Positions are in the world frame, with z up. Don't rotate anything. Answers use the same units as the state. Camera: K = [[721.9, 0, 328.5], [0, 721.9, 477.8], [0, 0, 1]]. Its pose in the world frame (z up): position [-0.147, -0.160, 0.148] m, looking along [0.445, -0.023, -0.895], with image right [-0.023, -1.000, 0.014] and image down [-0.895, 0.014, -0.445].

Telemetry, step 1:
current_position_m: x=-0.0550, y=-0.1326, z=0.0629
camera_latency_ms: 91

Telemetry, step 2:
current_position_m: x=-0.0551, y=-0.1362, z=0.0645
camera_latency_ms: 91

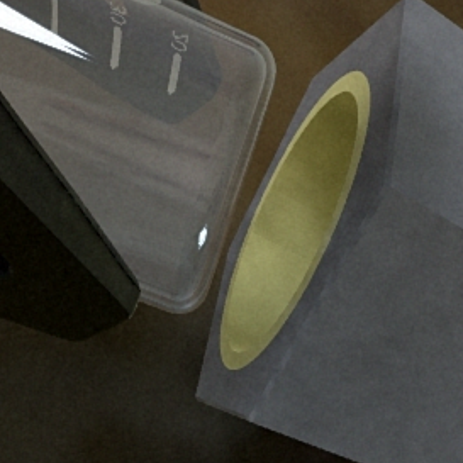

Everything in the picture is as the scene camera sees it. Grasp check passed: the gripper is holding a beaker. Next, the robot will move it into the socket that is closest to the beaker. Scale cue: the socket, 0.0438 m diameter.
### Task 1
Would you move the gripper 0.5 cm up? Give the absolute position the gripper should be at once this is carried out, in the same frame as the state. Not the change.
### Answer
x=-0.0551, y=-0.1362, z=0.0695

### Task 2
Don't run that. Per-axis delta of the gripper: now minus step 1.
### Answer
x=-0.0001, y=-0.0036, z=0.0016
